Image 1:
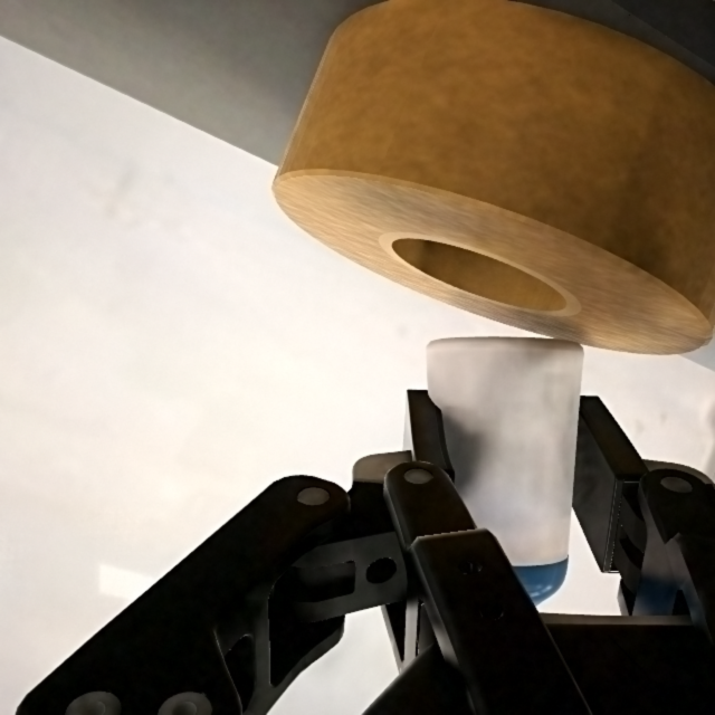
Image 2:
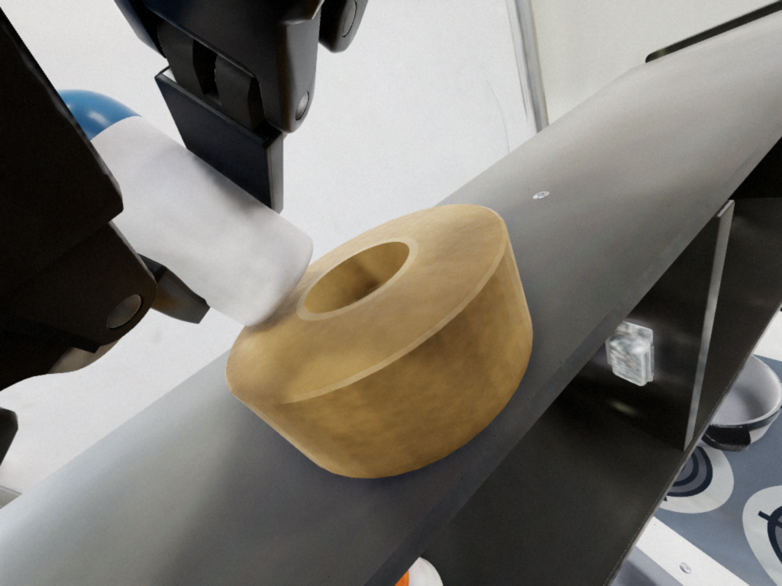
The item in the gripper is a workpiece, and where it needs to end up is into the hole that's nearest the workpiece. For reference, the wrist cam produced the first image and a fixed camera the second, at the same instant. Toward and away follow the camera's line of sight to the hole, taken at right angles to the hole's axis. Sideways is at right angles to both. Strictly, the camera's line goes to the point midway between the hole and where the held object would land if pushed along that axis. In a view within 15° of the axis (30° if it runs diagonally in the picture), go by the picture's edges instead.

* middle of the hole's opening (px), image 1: (477, 276)
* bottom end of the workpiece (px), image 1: (503, 341)
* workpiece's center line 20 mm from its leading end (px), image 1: (501, 431)
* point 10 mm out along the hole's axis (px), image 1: (459, 324)
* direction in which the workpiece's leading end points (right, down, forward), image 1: [0.02, -1.00, 0.04]
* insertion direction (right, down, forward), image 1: [0.36, -0.93, 0.05]
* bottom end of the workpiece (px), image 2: (280, 280)
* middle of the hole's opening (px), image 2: (355, 273)
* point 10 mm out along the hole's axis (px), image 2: (337, 245)
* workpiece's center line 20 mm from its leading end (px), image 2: (218, 241)
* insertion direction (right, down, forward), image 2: [0.44, 0.77, 0.46]
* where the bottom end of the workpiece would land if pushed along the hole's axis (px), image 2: (293, 296)
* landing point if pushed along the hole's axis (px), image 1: (513, 312)
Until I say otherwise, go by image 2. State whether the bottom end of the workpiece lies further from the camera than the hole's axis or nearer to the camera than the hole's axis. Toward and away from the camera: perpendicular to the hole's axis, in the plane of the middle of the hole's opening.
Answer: further
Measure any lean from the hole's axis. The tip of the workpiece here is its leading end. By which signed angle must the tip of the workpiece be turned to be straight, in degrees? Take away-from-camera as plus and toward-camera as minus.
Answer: -7°
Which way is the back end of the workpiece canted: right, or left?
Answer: It's canted left.
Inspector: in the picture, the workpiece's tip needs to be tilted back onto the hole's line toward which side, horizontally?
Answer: Left
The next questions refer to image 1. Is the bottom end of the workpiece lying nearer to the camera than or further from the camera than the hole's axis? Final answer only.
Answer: further
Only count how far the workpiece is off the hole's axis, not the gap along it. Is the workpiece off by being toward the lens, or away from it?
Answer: Away from the lens, 23.0 mm.
